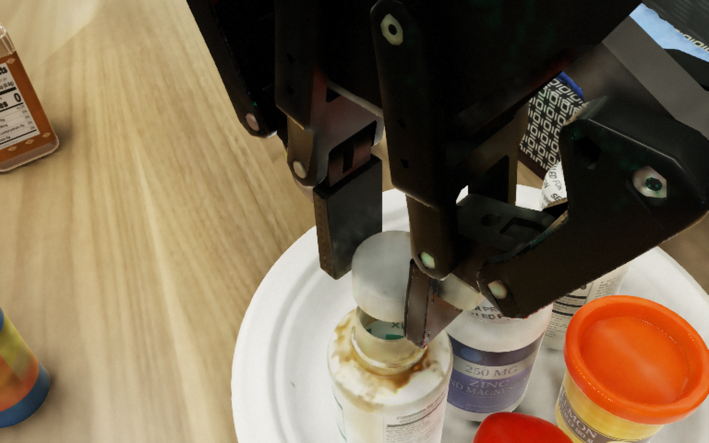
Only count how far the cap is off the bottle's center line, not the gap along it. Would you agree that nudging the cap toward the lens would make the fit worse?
No
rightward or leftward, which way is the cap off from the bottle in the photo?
rightward
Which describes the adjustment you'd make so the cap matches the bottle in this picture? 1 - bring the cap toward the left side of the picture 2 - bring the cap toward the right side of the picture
1
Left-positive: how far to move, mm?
2 mm
